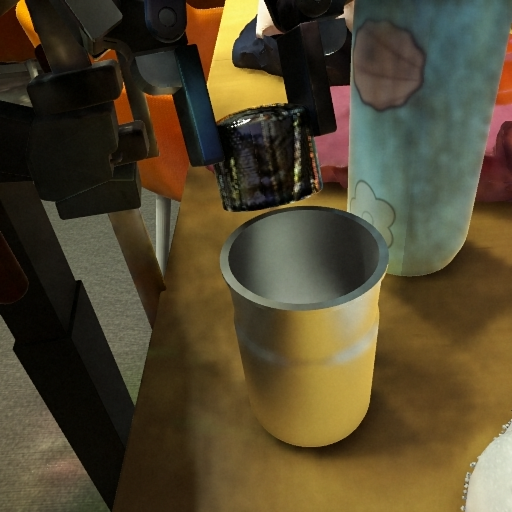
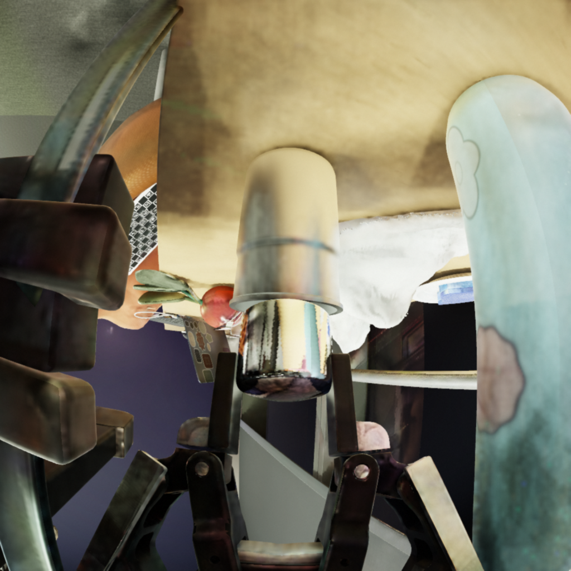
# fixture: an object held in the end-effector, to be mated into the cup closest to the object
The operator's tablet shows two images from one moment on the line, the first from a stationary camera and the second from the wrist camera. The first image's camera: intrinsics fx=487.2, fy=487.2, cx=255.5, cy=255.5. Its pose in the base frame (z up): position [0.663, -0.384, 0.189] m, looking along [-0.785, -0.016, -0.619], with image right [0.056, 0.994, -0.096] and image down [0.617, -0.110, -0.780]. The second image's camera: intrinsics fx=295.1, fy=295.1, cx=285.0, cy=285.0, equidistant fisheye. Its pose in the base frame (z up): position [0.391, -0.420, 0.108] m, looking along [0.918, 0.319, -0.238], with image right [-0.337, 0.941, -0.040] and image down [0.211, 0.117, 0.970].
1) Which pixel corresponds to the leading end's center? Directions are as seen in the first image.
(272, 197)
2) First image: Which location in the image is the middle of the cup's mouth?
(302, 252)
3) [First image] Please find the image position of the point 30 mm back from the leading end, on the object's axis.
(254, 115)
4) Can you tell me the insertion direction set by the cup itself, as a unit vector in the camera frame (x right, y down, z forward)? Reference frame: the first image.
[0.10, 0.78, 0.62]
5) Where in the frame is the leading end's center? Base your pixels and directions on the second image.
(286, 321)
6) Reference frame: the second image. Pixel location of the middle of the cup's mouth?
(286, 308)
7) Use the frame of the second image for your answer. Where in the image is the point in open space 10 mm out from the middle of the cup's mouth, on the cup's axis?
(285, 328)
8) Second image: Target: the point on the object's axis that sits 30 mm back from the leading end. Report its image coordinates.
(283, 390)
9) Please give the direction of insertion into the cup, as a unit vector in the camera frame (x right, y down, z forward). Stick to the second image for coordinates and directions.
[0.04, -0.97, 0.24]
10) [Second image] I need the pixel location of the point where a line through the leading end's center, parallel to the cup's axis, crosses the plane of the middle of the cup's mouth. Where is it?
(286, 300)
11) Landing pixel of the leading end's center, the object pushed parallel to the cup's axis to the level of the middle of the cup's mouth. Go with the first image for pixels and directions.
(274, 218)
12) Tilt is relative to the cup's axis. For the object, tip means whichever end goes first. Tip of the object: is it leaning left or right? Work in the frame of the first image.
Right.
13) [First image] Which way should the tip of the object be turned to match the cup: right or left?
Left
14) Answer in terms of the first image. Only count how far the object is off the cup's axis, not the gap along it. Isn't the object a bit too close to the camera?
No
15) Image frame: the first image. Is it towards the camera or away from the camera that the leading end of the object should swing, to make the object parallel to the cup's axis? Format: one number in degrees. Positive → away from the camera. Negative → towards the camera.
+21
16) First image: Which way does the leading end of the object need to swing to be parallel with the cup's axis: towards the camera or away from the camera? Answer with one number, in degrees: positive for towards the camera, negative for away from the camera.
-21
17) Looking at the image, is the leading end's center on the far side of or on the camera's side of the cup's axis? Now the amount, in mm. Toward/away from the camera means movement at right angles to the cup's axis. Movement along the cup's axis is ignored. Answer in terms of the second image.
Camera's side, 23.7 mm
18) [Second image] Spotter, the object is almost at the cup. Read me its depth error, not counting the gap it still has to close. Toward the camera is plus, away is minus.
+23.7 mm
